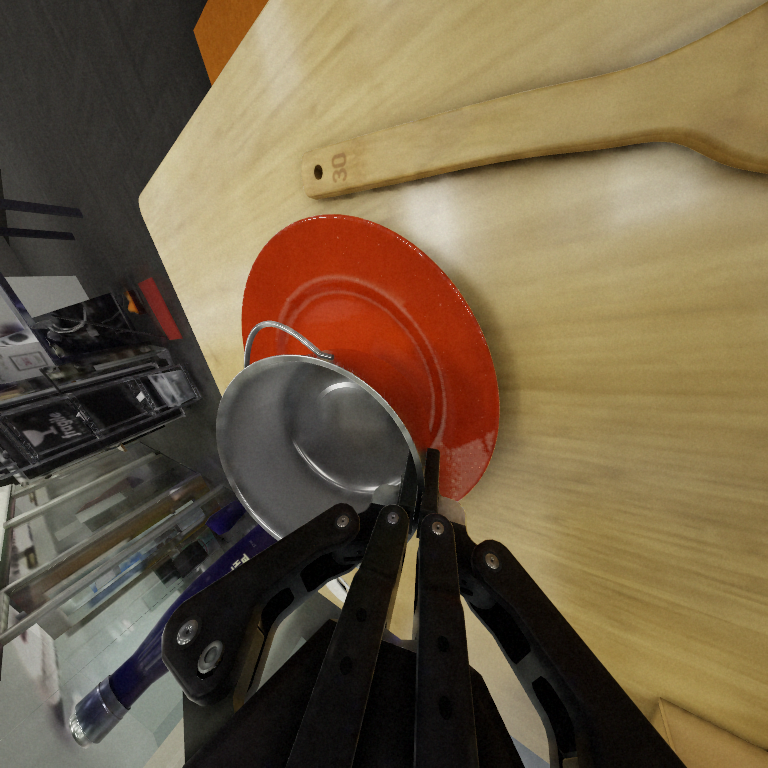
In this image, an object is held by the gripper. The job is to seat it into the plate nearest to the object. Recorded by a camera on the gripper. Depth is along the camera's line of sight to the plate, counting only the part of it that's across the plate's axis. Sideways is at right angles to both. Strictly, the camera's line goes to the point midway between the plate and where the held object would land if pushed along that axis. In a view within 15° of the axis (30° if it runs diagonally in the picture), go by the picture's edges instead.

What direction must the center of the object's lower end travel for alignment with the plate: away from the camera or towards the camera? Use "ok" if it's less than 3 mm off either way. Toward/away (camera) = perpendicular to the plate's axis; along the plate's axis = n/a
Away

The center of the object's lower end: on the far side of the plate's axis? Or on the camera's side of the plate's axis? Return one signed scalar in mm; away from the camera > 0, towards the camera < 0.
-23.5

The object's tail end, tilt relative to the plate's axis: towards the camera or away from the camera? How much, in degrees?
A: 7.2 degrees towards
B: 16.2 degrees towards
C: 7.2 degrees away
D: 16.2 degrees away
B

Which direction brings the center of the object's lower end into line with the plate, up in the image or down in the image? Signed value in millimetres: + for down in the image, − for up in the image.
-27.9

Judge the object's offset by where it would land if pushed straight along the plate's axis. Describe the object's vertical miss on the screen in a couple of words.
Too far down
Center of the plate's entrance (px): [334, 394]
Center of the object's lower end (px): [352, 425]
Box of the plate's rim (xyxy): [243, 221, 491, 511]
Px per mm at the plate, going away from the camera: 0.8
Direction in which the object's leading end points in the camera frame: [0.29, -0.26, 0.92]
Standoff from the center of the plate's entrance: 22.7 mm
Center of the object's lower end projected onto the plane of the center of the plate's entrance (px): [369, 411]
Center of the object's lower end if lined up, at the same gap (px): [315, 406]
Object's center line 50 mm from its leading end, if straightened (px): [297, 470]
